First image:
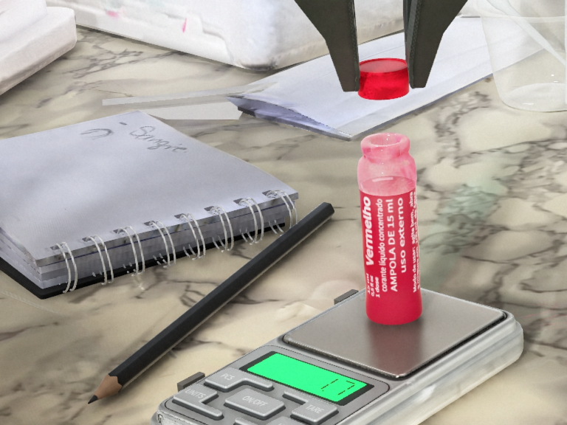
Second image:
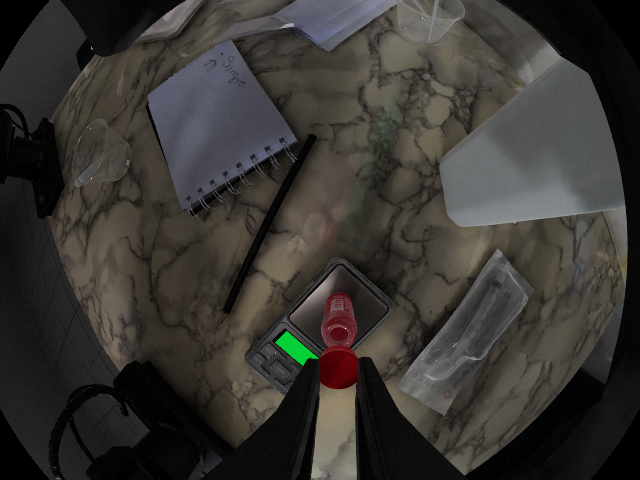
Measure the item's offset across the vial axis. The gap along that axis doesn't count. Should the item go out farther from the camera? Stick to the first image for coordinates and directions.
Yes

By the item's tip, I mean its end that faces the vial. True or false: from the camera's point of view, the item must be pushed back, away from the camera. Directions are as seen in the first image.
True

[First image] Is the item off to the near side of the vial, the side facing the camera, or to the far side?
near
